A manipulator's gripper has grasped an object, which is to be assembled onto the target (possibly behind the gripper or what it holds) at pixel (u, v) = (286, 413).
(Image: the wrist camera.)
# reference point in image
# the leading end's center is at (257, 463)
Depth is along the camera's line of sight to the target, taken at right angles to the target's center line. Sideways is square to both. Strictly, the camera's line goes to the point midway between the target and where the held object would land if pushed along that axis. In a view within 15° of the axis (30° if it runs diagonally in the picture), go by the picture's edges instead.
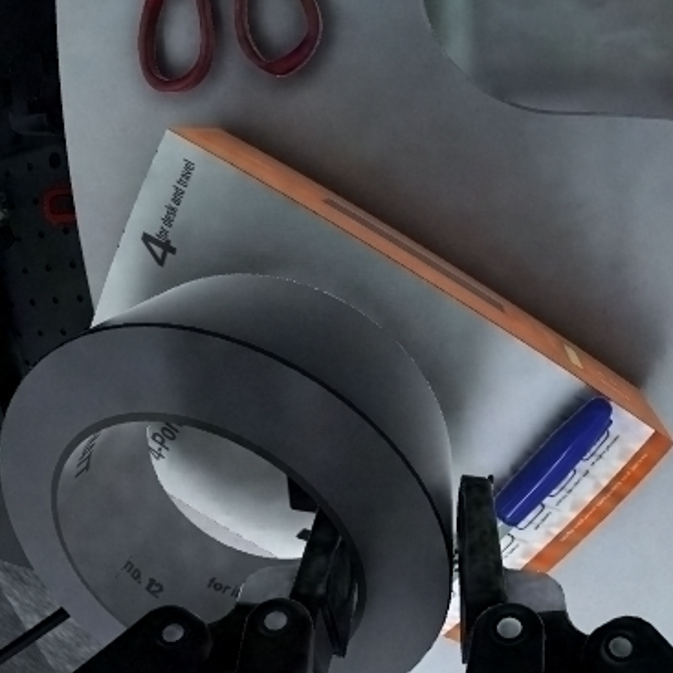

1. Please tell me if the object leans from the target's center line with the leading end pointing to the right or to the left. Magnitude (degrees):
2° right
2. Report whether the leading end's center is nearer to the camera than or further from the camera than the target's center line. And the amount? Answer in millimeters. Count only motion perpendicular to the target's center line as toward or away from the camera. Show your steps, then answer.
Leading end at (257, 463), target at (286, 413)
Gap along the axis ≈ 19.9 mm
Pushed straight on, it lands at (275, 430)
Its miss has a component of 19.7 px further from the camera
Scale that way ≈ 2.45 px/mm
Offset = 19.7 / 2.45 = 8.0 mm
So: 8.0 mm further
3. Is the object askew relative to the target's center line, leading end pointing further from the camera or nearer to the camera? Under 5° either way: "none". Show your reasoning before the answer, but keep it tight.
If it were straight, the object would be seen about 39° from end-on
It's seen about 36° from end-on
Its rear end leans 39 - 36 = 3° nearer to the camera, so its leading end points further from the camera
So: none
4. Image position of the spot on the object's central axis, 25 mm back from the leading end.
(229, 508)
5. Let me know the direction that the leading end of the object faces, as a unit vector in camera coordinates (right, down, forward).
[0.15, -0.28, 0.95]
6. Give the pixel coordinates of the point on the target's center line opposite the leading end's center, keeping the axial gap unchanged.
(269, 446)
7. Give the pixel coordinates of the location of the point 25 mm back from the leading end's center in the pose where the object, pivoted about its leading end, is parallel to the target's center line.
(230, 513)
